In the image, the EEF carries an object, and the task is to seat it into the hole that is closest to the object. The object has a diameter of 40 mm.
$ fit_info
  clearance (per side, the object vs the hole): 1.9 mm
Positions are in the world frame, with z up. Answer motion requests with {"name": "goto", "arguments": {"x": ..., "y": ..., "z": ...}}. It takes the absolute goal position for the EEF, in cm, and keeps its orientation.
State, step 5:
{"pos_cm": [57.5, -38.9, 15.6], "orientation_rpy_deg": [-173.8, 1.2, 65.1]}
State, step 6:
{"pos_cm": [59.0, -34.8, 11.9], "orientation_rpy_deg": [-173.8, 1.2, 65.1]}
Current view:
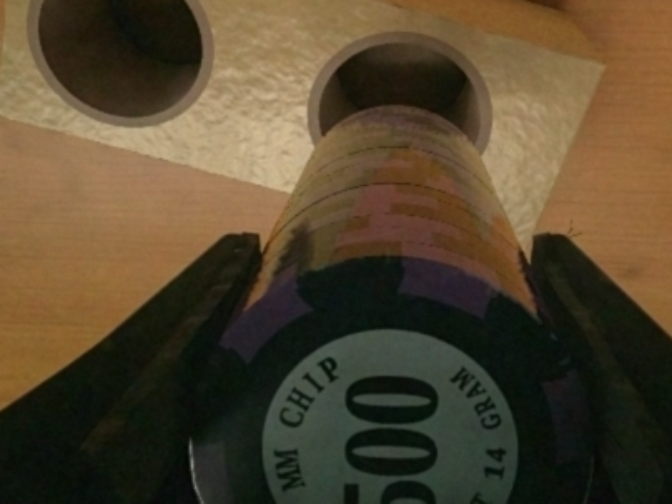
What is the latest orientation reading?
[-173.8, 1.2, 65.1]
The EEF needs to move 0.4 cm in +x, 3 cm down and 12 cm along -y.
{"name": "goto", "arguments": {"x": 59.4, "y": -46.8, "z": 8.9}}
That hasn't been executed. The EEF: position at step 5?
[57.5, -38.9, 15.6]
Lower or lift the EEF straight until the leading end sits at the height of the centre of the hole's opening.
{"name": "goto", "arguments": {"x": 59.0, "y": -34.8, "z": 8.1}}
